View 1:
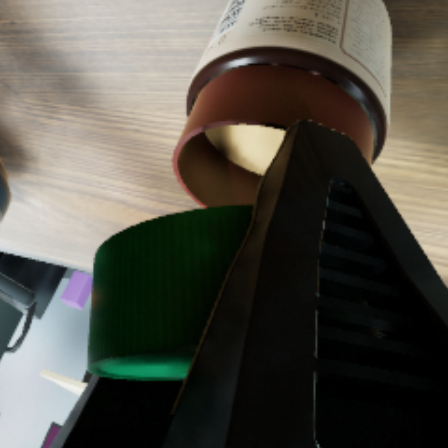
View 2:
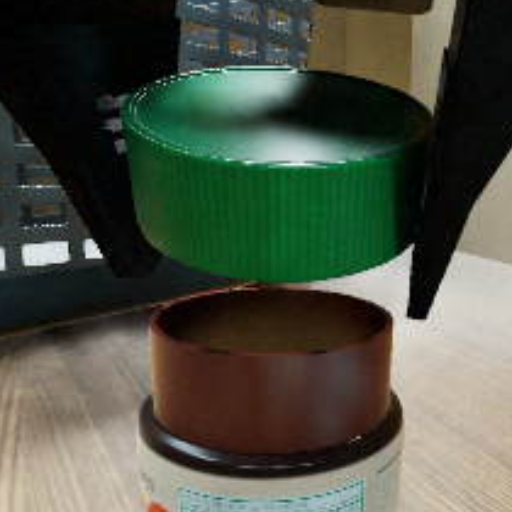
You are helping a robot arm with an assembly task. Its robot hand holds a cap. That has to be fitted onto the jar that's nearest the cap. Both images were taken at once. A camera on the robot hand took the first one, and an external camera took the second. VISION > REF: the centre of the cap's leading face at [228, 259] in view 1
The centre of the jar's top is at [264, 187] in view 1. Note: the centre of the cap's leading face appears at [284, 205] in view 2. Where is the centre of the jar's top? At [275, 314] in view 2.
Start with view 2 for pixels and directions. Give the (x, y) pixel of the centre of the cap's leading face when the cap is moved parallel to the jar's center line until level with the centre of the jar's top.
[283, 309]
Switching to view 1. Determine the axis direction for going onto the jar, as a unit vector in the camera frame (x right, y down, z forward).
[0.29, -0.74, 0.61]
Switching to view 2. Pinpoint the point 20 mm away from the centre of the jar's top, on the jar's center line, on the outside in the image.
[275, 234]
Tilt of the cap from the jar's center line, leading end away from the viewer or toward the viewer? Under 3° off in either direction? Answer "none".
Away
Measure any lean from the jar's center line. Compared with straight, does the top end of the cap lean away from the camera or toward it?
toward
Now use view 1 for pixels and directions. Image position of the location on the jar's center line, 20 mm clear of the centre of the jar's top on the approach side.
[249, 247]
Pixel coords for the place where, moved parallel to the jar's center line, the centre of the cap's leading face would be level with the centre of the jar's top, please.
[250, 178]
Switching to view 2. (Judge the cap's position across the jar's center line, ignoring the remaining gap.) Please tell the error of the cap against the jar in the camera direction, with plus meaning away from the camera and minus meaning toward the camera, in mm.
+5.0 mm
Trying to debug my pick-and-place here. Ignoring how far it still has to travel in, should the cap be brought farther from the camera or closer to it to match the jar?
Closer
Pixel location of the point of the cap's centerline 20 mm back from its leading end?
[284, 124]
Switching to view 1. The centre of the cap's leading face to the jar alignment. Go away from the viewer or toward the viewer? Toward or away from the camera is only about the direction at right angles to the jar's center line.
Away
